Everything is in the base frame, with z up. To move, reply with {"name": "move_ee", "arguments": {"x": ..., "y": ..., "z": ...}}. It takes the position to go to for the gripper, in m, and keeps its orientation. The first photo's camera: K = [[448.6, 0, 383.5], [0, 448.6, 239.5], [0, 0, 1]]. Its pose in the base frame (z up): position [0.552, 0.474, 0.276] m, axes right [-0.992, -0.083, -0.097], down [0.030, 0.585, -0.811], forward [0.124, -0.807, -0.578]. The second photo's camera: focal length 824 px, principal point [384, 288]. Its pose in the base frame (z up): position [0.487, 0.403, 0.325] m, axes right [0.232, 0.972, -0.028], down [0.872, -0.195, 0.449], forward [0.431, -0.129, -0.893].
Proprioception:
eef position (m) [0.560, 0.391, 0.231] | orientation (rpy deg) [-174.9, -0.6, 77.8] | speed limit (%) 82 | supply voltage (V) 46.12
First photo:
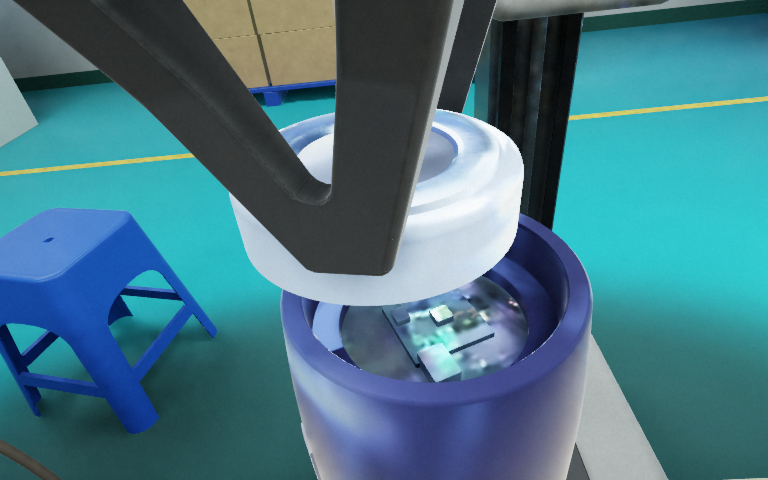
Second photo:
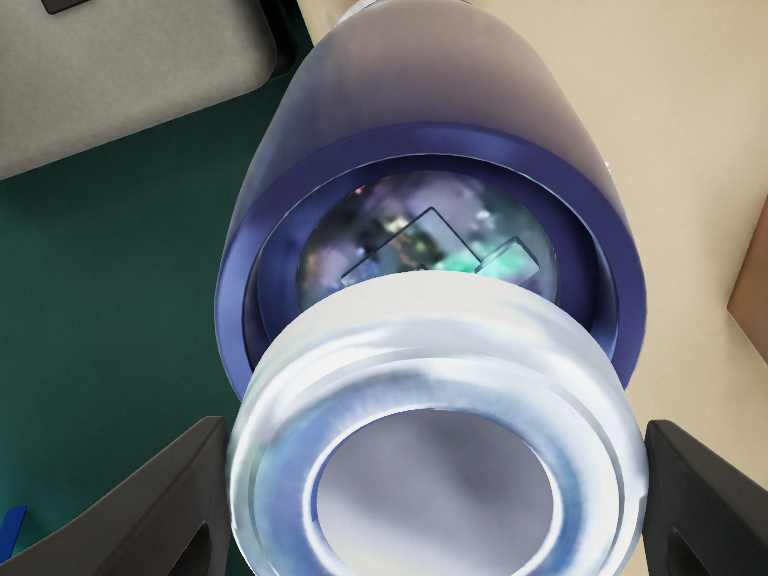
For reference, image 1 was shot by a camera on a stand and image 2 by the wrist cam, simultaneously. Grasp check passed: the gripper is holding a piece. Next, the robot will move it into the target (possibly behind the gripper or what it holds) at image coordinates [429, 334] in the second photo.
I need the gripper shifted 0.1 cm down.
{"name": "move_ee", "arguments": {"x": 0.560, "y": 0.391, "z": 0.230}}

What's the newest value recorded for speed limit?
82%

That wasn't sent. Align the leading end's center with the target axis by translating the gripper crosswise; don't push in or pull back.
{"name": "move_ee", "arguments": {"x": 0.549, "y": 0.393, "z": 0.231}}
